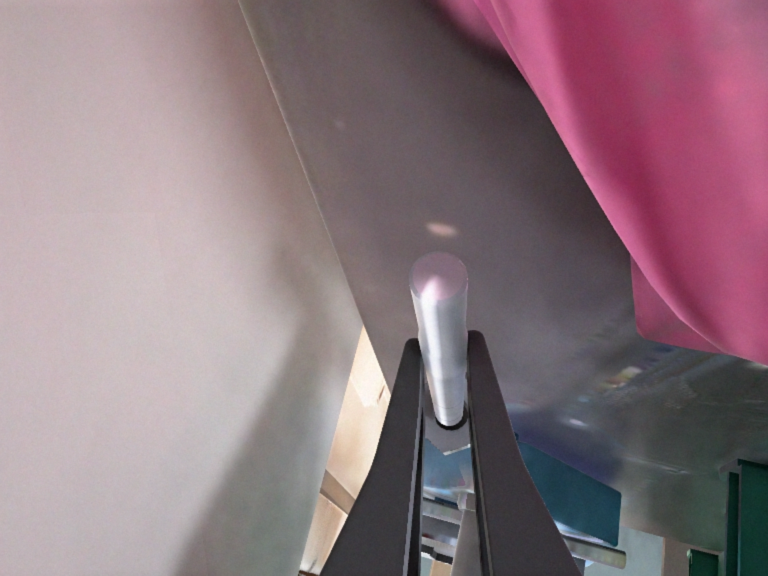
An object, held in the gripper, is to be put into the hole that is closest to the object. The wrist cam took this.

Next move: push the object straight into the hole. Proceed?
Not yet. Tilt the object's rear end 4 degrees toward the bottom of the picture, pivoting on its leading end. Then guide it straight in.
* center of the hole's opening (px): [450, 412]
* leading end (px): [448, 411]
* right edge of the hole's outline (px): [468, 411]
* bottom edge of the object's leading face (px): [449, 426]
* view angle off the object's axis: 9 degrees
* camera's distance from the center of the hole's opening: 22.8 cm
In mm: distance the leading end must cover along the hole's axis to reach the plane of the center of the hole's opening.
Hard to tell from nearly end-on: roughly 0 to 14 mm. A look from the side would settle it.
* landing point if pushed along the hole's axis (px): [449, 412]
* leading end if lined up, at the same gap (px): [450, 411]
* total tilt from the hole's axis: 4 degrees
